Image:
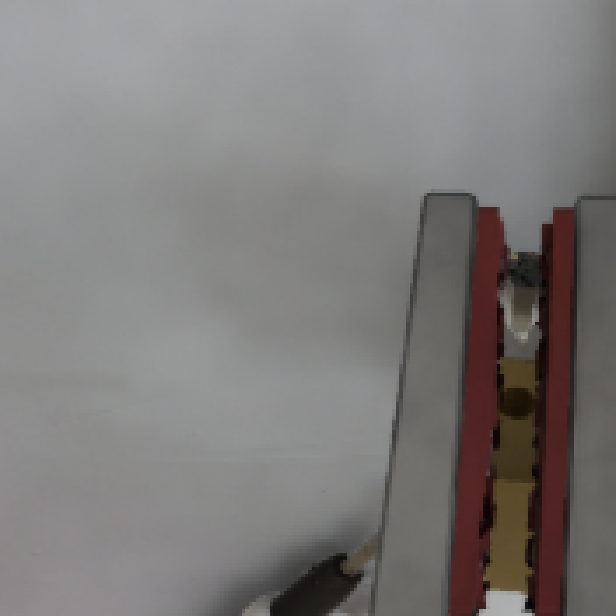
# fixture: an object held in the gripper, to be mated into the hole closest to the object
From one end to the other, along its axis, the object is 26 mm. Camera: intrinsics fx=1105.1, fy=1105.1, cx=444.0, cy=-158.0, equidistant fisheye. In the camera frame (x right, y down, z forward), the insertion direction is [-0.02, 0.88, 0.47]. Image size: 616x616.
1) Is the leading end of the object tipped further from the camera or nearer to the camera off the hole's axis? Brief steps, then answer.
If it were straight, the object would be seen about 37° from end-on
It's seen about 16° from end-on
Its tail end leans 37 - 16 = 21° nearer to the camera, so its leading end points further from the camera
So: further

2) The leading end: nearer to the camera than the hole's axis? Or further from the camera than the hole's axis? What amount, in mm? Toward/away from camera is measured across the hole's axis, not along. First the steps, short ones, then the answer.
Leading end at [518, 337], hole at [516, 403]
Gap along the axis ≈ 14.9 mm
Pushed straight in, it lands at [511, 400]
Its miss has a component of 2.1 px further from the camera
Scale that way ≈ 6.02 px/mm
Offset = 2.1 / 6.02 = 0.3 mm
So: 0.3 mm further
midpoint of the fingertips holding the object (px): [526, 236]
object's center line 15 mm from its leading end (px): [522, 300]
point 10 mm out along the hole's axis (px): [521, 361]
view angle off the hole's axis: 33°
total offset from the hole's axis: 0.8 mm
